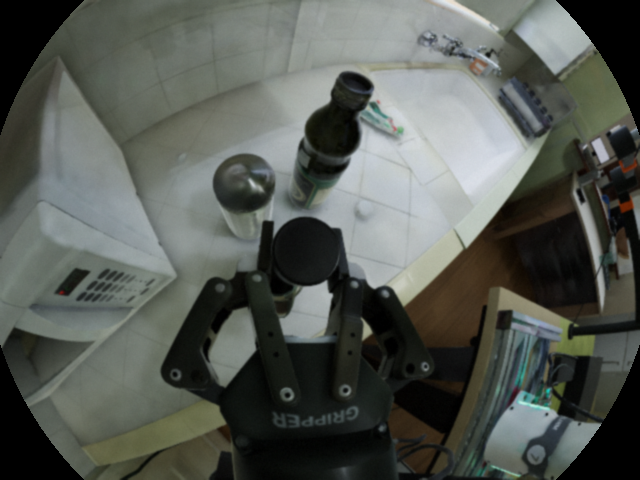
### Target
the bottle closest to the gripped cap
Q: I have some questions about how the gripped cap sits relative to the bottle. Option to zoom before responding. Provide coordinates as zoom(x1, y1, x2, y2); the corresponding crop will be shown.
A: zoom(200, 190, 350, 340)
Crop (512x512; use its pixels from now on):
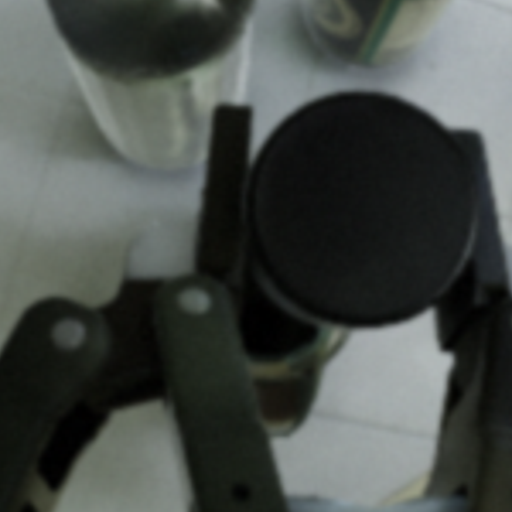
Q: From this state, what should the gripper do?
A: Swing the gripped cap's back end 2° to the left and 4° toward the top of the picture, pivoting on its leading end. Shift the gripped cap 13 mm to the left and 9 mm toward the bottom of the picture. Then slide it straight on.
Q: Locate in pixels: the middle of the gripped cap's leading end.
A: [349, 218]
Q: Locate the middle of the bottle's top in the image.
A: [270, 284]
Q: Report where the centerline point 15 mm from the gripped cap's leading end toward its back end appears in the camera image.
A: [366, 207]
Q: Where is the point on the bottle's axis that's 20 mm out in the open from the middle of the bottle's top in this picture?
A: [275, 273]
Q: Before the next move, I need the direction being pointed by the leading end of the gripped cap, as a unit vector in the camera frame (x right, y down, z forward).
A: [-0.26, 0.18, 0.95]
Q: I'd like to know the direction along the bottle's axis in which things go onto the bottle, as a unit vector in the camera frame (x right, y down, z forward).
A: [-0.22, 0.24, 0.94]
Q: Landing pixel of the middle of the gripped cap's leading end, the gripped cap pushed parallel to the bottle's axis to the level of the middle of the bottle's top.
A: [329, 243]
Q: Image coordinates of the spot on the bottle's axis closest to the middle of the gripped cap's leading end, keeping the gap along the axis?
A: [278, 267]
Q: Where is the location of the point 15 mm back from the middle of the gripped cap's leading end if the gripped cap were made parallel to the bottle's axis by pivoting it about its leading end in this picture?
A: [363, 201]
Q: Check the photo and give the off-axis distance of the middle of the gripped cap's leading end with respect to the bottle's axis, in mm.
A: 16 mm
